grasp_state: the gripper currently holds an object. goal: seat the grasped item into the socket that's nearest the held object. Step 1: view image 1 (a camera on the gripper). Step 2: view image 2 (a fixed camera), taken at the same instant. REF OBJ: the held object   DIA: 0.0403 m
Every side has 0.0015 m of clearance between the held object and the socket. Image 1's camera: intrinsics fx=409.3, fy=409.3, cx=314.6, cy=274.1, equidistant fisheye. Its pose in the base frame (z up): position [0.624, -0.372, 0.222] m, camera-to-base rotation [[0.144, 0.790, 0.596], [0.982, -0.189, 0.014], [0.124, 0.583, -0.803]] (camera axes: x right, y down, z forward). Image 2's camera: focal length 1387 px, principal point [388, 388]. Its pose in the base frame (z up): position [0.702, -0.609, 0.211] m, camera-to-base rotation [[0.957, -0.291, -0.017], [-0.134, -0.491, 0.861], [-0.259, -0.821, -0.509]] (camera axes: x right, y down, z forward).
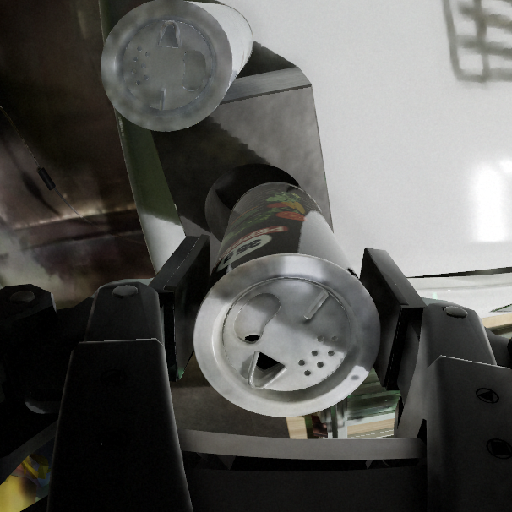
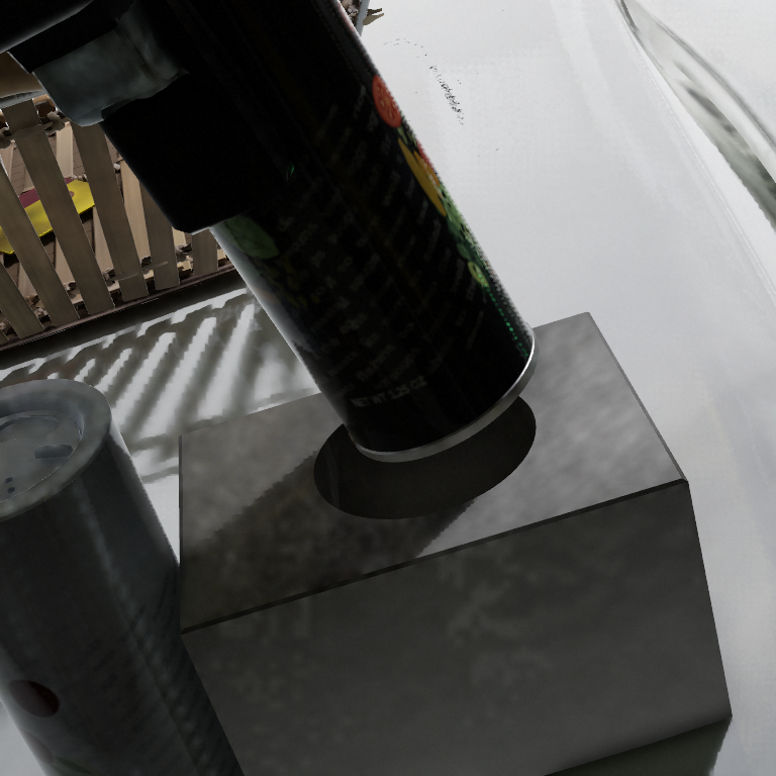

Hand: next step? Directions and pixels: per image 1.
Tilt the object's tail end 14° away from the camera, pivoting on its leading end. Move the object 8.3 mm left and 5.8 mm towards the camera. Then slide it straight in.

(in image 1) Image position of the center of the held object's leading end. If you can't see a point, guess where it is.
[276, 229]

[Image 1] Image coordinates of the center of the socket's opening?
[255, 211]

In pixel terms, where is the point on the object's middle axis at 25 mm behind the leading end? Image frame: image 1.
[278, 247]

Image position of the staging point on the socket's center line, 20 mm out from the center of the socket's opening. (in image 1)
[255, 235]

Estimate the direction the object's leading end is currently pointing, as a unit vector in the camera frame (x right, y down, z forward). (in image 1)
[-0.11, -0.37, 0.92]

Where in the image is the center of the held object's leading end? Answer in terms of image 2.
[445, 390]

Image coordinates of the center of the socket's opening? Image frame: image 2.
[423, 446]

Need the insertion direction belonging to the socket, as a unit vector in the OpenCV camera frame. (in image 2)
[0.26, 0.82, 0.51]

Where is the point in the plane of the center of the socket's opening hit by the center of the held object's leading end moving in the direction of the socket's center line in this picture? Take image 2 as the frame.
[452, 415]

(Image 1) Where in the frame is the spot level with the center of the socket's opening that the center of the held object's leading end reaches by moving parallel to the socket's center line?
[275, 222]
